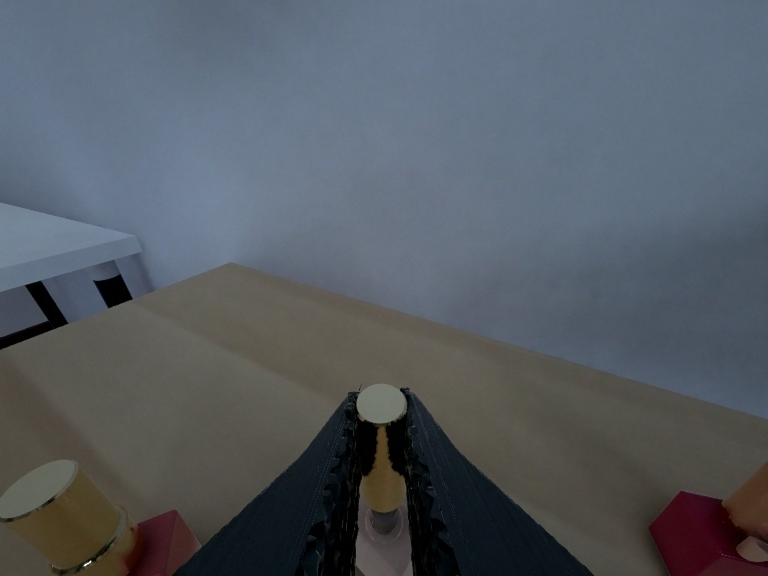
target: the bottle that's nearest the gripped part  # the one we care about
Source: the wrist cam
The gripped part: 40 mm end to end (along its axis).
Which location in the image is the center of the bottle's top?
[384, 505]
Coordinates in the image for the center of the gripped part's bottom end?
[383, 484]
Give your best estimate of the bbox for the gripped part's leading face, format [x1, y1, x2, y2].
[360, 460, 407, 512]
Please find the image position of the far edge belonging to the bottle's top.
[383, 490]
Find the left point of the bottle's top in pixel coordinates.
[370, 506]
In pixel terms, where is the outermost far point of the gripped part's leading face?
[383, 460]
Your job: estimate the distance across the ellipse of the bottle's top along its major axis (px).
32 px
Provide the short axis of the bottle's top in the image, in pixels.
27 px
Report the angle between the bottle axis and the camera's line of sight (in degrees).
24 degrees
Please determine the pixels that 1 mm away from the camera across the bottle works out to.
3.1
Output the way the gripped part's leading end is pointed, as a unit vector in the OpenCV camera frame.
[0.02, 0.89, 0.46]
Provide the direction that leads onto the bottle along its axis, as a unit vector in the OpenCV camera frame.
[0.01, 0.88, 0.47]
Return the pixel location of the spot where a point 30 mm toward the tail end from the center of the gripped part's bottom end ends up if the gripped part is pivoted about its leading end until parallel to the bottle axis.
[383, 426]
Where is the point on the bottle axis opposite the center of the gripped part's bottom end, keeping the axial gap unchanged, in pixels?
[383, 478]
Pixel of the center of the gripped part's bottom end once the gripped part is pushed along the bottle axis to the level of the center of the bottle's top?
[384, 512]
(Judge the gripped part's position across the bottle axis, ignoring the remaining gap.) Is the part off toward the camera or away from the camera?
toward the camera
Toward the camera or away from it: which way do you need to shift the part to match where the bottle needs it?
Away
